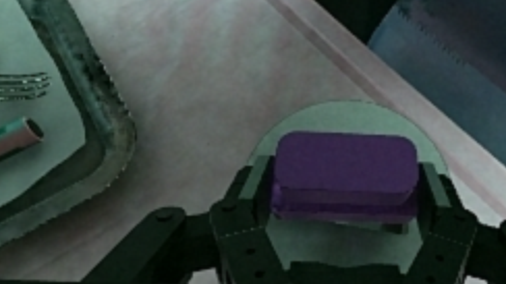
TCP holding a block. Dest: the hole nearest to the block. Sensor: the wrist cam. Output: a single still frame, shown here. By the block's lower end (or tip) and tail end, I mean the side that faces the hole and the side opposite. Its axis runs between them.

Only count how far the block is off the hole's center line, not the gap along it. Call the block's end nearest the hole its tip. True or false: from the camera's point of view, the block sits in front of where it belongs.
True

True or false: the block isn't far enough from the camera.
True

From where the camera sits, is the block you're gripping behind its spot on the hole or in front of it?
In front

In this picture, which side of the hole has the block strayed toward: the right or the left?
It has strayed toward the left.

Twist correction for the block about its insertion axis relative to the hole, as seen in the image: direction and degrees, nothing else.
clockwise 8°

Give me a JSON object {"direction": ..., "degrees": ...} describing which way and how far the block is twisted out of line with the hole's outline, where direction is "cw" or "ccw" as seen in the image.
{"direction": "ccw", "degrees": 8}
